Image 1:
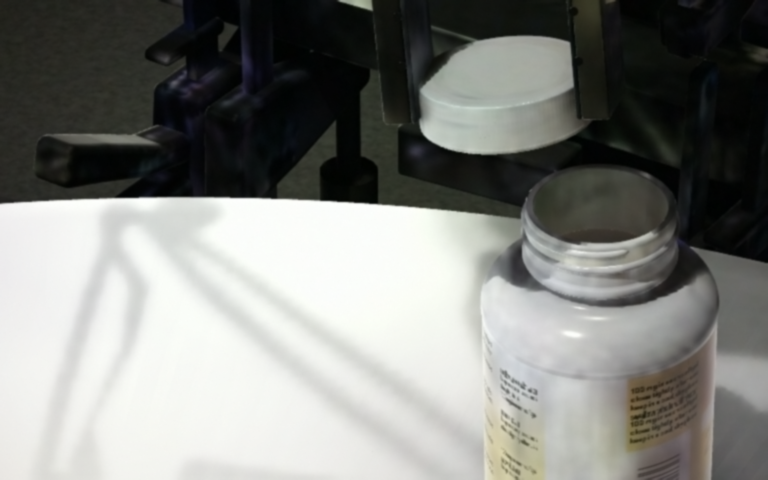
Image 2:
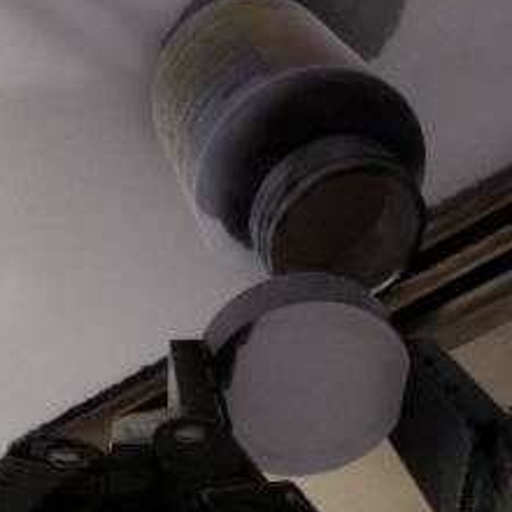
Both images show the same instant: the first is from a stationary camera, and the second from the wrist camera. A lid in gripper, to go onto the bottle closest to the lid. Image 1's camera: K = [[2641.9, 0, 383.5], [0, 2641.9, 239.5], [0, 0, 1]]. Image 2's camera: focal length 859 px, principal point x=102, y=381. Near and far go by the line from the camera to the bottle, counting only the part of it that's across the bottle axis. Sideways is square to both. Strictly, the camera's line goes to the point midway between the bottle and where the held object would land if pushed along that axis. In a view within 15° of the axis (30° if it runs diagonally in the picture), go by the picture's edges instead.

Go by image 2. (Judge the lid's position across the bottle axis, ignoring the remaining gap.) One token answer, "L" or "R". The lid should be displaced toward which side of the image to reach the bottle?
R

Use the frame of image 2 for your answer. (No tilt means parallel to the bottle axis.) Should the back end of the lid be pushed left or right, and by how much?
Right, 2.1°

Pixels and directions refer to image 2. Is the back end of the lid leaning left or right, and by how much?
Left, 2.1°

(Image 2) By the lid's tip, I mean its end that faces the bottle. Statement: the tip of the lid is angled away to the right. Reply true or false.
true

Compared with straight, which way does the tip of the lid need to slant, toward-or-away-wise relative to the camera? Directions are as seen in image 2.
Toward the camera

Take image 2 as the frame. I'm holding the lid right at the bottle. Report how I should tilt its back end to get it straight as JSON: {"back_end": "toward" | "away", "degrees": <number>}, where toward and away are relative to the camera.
{"back_end": "away", "degrees": 9.1}
